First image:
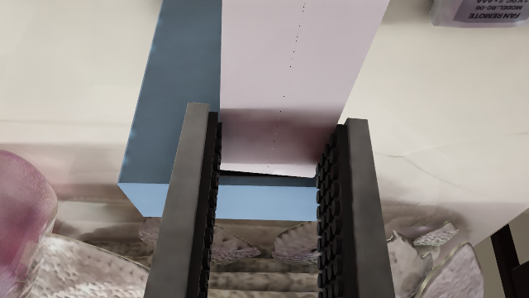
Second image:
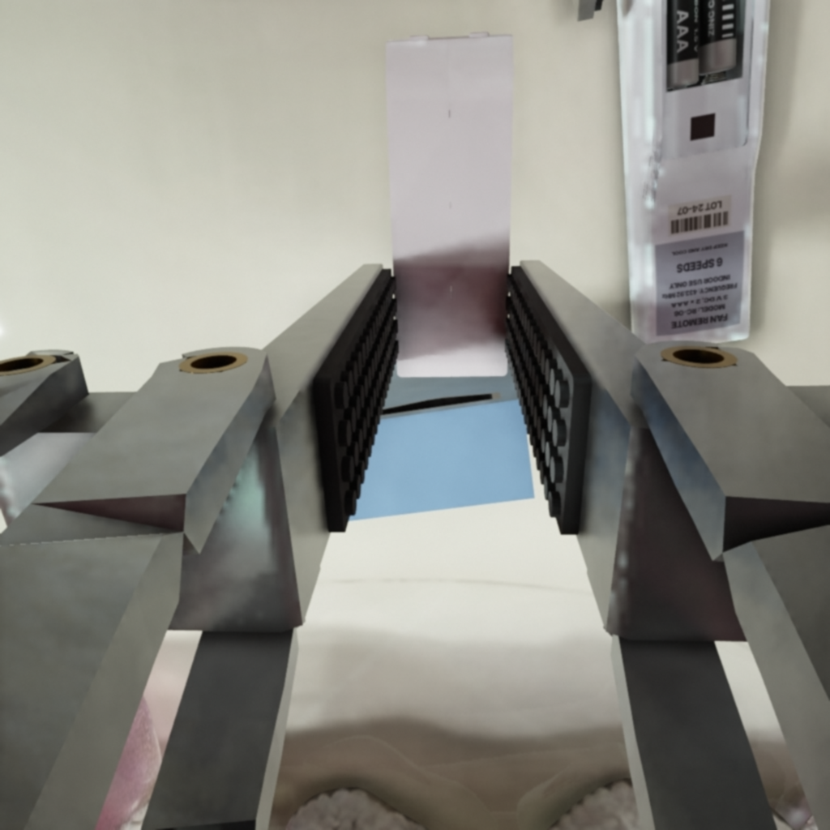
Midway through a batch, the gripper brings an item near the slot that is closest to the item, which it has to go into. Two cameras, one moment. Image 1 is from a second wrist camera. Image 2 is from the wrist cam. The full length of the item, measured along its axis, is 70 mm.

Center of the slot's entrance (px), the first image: (249, 166)
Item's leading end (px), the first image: (266, 170)
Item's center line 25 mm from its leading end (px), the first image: (279, 111)
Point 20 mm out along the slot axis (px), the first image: (243, 129)
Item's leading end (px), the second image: (451, 375)
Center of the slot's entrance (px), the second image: (435, 403)
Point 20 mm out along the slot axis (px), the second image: (421, 324)
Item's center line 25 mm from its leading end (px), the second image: (450, 265)
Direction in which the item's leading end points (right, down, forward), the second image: [0.03, 0.96, 0.29]
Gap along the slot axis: 7.9 mm
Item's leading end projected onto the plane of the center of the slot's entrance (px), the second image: (457, 407)
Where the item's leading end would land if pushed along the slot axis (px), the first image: (267, 183)
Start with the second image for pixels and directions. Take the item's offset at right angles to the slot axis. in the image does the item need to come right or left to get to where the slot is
left
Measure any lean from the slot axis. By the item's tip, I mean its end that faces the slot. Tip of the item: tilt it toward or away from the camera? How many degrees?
Away, 4°
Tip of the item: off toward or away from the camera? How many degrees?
Toward, 4°
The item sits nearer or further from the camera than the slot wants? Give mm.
Nearer, 5.6 mm.
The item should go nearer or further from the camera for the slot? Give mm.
Further, 5.6 mm.
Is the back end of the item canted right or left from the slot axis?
Right
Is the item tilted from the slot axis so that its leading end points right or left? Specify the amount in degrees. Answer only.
Left, 9 degrees
